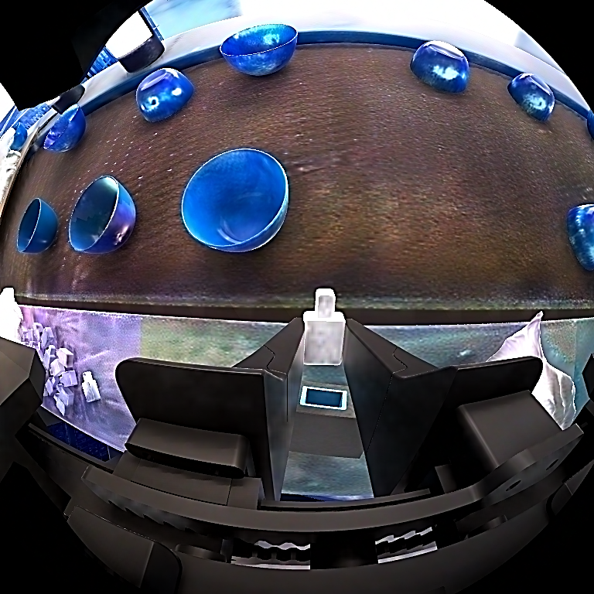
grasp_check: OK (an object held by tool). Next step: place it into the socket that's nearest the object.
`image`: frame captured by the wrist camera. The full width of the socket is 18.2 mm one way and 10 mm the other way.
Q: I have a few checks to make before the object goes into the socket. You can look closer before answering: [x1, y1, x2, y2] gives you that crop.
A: [230, 260, 420, 450]
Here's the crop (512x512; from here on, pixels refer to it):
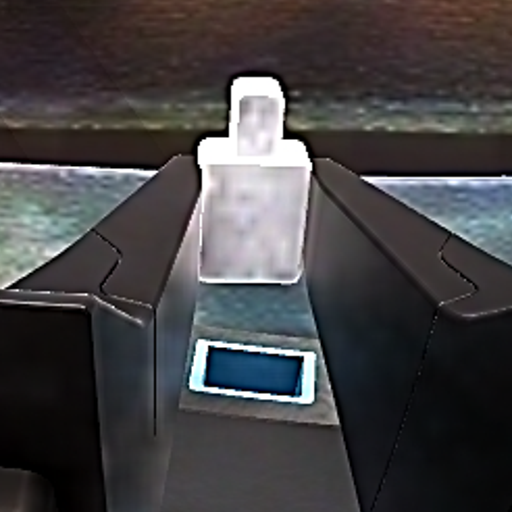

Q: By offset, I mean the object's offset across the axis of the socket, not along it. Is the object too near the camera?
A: No

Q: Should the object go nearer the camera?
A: Yes

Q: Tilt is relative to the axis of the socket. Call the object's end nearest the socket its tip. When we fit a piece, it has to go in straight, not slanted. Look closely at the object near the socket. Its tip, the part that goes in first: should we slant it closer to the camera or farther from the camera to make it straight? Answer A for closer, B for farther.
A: B

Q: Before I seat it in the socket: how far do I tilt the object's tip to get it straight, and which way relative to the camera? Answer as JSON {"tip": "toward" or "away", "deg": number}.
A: {"tip": "away", "deg": 11}

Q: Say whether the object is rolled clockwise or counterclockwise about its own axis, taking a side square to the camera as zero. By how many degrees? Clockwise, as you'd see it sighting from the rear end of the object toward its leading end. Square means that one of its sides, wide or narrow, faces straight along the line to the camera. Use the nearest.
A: 5° counterclockwise

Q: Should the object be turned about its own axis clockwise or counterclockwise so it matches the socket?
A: clockwise

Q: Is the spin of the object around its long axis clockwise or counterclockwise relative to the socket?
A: counterclockwise

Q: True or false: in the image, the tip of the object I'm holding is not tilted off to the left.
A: True

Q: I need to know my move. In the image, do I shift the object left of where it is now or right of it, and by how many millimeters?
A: Right of it, 3.8 mm

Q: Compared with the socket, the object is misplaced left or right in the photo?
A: Left

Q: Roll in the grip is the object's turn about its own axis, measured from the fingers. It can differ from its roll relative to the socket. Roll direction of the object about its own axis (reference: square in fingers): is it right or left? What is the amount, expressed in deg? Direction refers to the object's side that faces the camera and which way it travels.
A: 1° left

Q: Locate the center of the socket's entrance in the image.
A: [253, 371]

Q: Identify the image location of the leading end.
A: [246, 270]

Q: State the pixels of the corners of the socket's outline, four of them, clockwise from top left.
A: [208, 345], [303, 356], [301, 397], [200, 385]

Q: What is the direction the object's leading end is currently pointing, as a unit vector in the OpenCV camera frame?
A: [-0.02, 0.95, 0.30]

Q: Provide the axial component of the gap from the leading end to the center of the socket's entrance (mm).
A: 22.2

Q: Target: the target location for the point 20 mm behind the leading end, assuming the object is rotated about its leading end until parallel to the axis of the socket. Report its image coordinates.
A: [258, 171]

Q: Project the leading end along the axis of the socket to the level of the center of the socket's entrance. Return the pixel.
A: [235, 356]
